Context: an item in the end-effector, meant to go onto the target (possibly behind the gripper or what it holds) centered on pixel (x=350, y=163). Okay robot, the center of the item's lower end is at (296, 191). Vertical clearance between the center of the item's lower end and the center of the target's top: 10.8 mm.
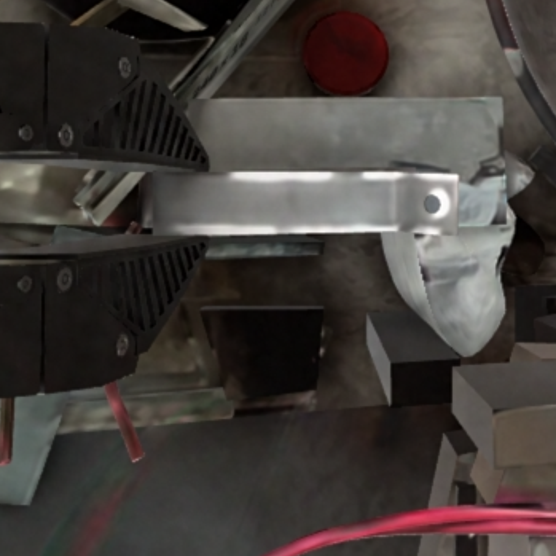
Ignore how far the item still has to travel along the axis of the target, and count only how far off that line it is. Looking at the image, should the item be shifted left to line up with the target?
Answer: No
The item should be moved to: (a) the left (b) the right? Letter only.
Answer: b
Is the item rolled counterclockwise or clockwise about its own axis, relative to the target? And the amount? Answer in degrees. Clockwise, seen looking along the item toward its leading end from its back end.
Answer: 1 degree clockwise
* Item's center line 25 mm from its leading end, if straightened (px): (293, 187)
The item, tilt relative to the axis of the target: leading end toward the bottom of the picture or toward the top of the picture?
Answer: Up
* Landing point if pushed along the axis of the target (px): (297, 193)
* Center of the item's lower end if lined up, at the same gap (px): (351, 161)
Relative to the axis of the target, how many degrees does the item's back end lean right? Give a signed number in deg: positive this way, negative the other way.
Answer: 10
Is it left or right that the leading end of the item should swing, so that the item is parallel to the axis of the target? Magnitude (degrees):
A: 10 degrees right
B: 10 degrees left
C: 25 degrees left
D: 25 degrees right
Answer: A
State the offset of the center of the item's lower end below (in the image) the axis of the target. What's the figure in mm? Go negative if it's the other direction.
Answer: 11.9
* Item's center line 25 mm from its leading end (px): (306, 196)
